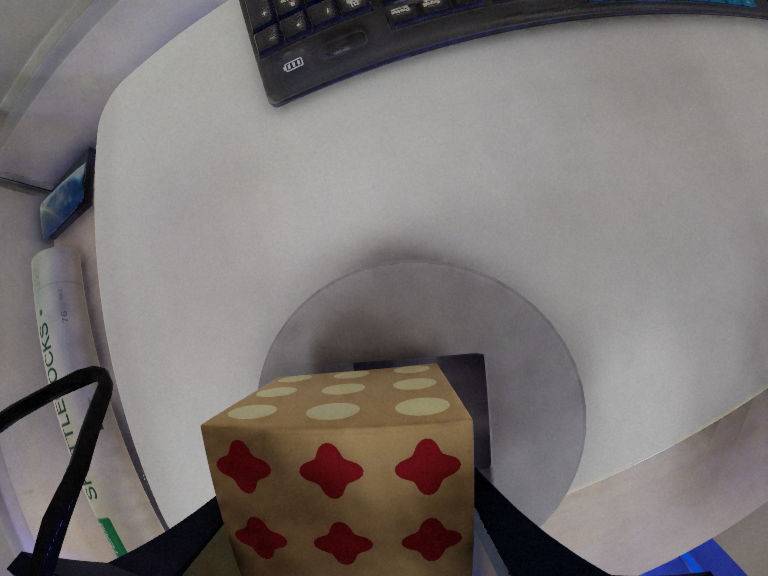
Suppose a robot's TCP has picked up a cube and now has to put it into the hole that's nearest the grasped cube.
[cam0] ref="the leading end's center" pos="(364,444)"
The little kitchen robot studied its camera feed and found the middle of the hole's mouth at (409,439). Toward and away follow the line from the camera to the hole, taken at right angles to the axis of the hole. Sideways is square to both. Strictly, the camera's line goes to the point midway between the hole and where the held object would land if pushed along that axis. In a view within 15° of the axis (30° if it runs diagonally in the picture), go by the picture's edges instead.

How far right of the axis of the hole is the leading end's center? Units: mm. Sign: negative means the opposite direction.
-12.2
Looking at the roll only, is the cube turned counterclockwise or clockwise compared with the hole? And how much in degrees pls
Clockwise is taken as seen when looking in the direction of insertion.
1° clockwise
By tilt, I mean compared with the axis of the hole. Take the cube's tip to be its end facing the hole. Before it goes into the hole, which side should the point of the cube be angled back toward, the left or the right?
It should be angled back toward the right.
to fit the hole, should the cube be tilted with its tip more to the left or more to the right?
right
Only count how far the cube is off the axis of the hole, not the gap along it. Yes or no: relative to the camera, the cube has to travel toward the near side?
Yes
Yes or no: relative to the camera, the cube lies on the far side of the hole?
Yes
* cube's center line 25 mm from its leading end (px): (357,477)
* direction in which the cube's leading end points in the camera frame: [0.03, 0.03, 1.00]
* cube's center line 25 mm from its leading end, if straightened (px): (339,473)
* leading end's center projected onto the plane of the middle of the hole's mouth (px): (369,439)
